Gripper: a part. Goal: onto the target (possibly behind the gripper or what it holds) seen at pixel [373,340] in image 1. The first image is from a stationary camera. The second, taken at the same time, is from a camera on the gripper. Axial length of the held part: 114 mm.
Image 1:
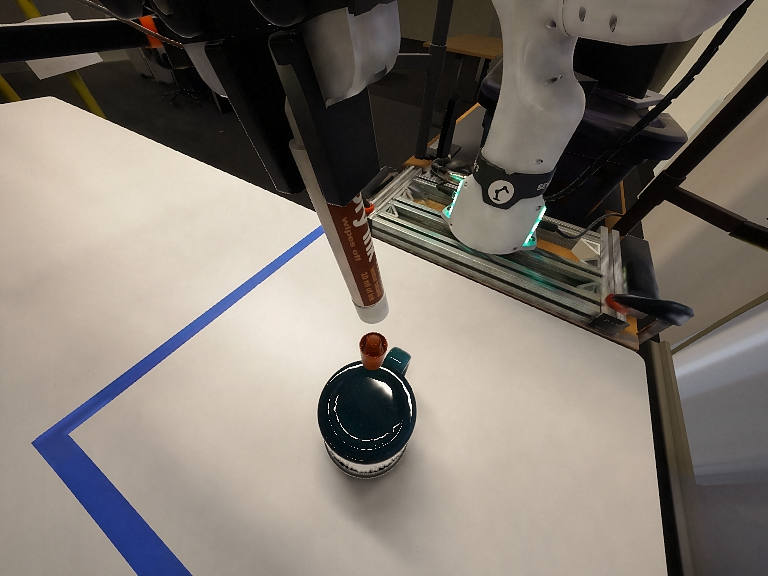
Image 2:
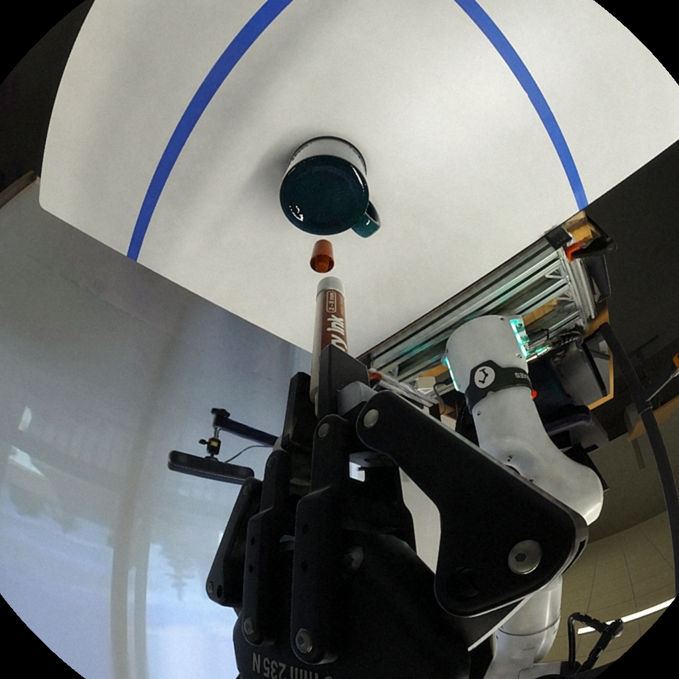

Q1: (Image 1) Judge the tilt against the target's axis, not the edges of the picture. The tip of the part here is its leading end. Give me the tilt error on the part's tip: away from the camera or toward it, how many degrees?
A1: Away from the camera, 2°
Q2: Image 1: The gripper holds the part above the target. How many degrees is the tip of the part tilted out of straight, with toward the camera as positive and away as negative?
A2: -2°
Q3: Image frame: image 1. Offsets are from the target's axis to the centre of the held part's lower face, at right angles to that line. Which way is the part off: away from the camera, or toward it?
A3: away
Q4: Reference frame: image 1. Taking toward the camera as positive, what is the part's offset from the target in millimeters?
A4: -6.6 mm
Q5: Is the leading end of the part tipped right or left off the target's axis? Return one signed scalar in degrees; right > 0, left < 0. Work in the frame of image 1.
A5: 13
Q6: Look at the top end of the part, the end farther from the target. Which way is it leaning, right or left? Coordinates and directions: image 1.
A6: Left
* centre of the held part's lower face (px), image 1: [373, 310]
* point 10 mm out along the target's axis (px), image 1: [374, 331]
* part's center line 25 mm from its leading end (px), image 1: [364, 282]
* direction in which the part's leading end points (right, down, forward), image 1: [0.15, 0.62, 0.77]
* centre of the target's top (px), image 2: [321, 268]
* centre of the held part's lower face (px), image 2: [330, 288]
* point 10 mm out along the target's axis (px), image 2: [321, 276]
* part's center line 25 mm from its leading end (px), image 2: [330, 308]
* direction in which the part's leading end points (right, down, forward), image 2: [-0.02, -0.62, 0.78]
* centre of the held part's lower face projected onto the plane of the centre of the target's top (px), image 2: [331, 268]
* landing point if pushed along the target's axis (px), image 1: [372, 330]
